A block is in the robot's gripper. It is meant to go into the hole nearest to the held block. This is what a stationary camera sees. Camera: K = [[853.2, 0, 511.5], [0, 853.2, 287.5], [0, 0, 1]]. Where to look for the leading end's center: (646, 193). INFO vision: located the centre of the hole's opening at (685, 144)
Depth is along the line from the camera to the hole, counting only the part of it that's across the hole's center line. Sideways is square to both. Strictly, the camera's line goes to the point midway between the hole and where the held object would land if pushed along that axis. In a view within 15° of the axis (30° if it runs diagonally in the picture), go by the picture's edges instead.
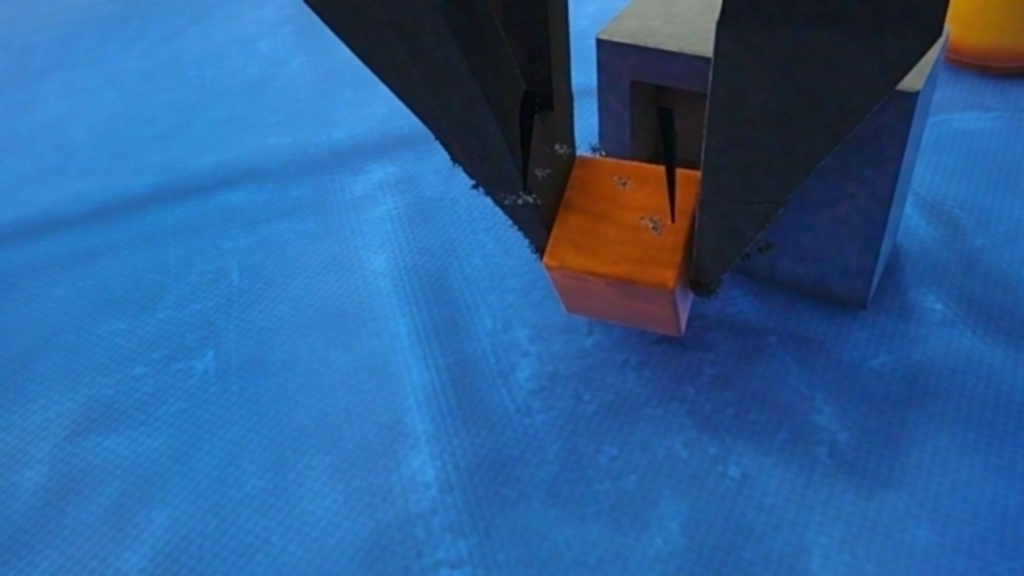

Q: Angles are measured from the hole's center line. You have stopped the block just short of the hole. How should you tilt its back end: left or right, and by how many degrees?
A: Left, 20°

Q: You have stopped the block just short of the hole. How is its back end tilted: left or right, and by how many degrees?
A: Right, 20°

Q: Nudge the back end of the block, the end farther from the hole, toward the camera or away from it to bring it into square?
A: Toward the camera

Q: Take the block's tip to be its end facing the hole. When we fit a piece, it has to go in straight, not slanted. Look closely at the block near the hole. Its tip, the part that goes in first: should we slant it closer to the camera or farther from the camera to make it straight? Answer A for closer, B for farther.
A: B

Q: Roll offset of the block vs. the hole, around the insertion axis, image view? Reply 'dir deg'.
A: cw 3

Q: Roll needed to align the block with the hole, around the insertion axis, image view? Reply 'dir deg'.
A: ccw 3

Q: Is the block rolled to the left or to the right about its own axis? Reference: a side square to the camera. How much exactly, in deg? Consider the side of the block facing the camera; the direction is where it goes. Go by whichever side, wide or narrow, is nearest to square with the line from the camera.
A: 13 deg left

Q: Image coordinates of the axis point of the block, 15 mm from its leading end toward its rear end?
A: (627, 258)

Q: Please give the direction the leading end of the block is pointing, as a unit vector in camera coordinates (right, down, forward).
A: [0.30, -0.90, 0.32]

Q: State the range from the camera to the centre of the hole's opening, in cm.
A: 19.2 cm

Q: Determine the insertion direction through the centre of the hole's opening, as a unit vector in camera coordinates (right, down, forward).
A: [0.52, -0.60, 0.61]

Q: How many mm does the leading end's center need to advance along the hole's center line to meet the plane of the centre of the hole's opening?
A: 20.1 mm

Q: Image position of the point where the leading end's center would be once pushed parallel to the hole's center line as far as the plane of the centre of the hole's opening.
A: (684, 144)

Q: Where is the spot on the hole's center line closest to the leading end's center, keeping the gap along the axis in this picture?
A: (647, 193)

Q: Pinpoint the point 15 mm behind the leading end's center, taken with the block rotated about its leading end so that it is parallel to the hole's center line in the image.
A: (613, 234)
